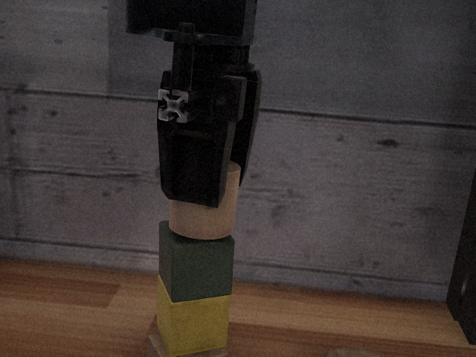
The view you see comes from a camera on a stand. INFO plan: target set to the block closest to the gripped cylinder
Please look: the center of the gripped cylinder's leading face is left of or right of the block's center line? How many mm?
2.2 mm right
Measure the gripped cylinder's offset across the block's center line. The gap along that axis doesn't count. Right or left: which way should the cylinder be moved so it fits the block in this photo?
left
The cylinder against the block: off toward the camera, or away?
toward the camera
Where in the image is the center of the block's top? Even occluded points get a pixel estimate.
(196, 229)
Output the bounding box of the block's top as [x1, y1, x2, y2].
[158, 215, 235, 245]
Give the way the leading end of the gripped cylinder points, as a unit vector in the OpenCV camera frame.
[-0.11, 0.96, 0.27]
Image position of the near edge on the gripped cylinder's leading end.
(200, 239)
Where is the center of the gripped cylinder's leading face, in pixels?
(201, 226)
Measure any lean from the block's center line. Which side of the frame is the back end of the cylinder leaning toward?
Right
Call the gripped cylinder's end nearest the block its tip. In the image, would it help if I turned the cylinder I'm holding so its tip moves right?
Yes
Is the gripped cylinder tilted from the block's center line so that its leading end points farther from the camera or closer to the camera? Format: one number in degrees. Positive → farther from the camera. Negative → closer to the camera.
-3
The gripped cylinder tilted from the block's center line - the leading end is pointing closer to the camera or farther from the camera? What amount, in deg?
3° closer
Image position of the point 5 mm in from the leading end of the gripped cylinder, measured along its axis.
(202, 216)
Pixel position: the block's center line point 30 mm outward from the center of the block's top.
(198, 165)
